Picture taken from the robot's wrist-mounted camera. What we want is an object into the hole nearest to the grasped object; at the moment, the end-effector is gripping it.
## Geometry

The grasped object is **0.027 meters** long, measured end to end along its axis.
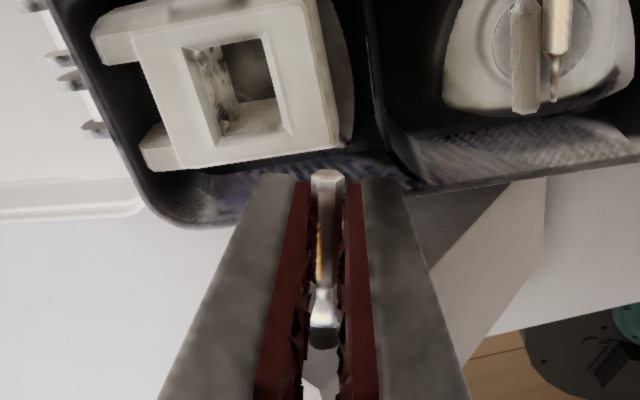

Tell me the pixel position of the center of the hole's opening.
x=326, y=334
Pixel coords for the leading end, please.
x=323, y=326
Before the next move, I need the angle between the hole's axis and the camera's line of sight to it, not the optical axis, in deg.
42.5°
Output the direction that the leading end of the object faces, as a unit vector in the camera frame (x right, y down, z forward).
[-0.02, 0.88, 0.47]
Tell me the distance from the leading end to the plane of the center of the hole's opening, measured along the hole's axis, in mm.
1.8 mm
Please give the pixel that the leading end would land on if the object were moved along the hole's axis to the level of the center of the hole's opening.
x=325, y=333
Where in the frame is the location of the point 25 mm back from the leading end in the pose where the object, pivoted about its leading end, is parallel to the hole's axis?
x=287, y=201
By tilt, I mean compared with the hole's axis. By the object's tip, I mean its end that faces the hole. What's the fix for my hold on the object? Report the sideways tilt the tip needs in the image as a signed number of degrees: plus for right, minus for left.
13.3°
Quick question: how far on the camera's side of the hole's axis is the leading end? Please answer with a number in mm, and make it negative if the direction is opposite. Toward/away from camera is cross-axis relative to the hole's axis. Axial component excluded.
-0.1
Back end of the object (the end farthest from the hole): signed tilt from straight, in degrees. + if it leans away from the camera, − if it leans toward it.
2.6°
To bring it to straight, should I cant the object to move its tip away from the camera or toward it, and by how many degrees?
Tip away from the camera, 2.6°
